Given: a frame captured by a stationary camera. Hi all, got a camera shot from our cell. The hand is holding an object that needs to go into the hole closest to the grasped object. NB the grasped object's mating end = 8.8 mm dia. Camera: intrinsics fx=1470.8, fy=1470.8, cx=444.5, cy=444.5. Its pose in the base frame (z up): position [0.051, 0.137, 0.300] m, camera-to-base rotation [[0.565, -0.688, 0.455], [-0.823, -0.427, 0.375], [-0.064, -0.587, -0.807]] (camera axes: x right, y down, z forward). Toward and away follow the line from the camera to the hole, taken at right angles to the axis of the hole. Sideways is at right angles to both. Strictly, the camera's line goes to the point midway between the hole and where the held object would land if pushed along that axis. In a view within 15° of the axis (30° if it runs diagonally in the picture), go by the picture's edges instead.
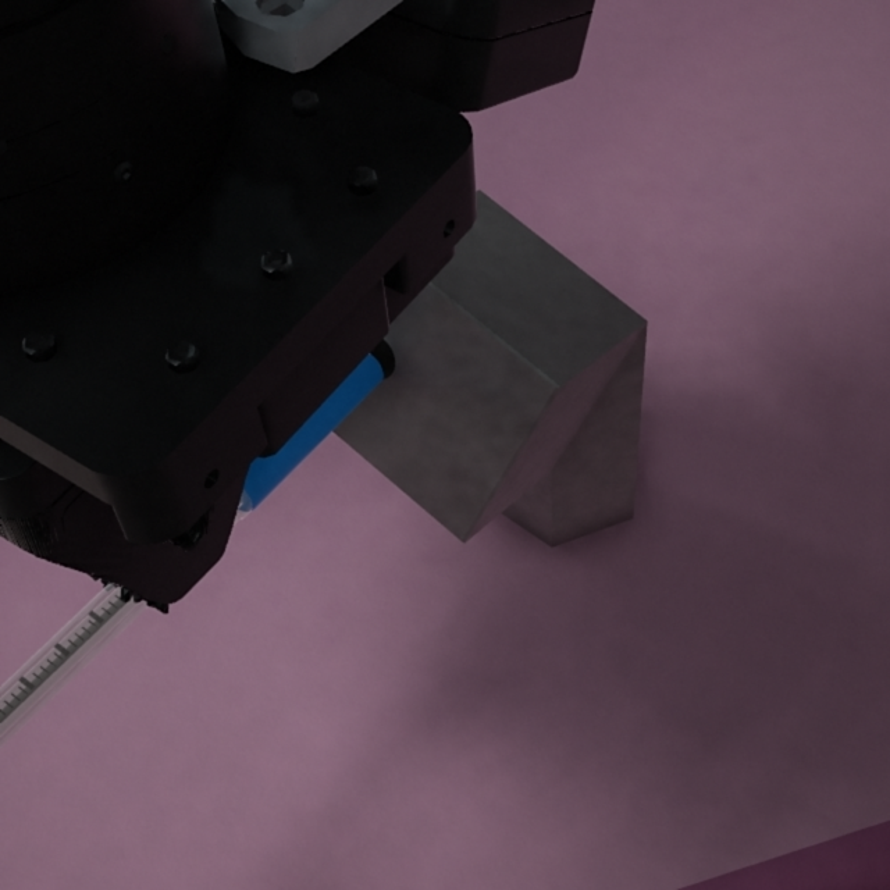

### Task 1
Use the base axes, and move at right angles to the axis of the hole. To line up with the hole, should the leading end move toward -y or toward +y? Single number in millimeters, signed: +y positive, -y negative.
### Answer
0

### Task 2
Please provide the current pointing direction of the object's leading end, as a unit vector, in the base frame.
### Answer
[0.99, -0.01, -0.12]

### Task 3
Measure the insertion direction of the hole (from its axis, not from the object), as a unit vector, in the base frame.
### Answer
[0.92, 0.00, -0.40]

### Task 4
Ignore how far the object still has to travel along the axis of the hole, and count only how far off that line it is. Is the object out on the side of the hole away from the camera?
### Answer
Yes

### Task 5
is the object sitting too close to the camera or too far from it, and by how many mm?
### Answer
too far from the camera, 1 mm

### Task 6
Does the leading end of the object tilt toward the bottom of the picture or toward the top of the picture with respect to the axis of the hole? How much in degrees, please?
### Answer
Up, 10.0°

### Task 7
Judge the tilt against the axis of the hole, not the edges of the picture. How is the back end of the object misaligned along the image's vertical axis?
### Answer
Tilted down

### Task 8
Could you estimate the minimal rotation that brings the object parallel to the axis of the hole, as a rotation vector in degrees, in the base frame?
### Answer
[0, 16, 1]

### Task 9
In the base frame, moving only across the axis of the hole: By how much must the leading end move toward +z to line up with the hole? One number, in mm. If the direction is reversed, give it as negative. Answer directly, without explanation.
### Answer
+1

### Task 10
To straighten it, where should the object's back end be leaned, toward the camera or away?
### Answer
It should be leaned toward the camera.

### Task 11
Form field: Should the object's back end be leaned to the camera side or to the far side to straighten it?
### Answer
The back end should be leaned 13.2° to the camera side.

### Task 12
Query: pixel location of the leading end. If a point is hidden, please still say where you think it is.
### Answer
(370, 364)

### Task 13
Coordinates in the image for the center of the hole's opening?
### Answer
(375, 357)

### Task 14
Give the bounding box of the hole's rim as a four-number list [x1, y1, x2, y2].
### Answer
[355, 334, 395, 379]

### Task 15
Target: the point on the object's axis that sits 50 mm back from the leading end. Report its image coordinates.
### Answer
(201, 525)

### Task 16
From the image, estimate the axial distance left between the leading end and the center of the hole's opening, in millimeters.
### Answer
1 mm

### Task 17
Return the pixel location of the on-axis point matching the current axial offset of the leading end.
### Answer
(372, 358)
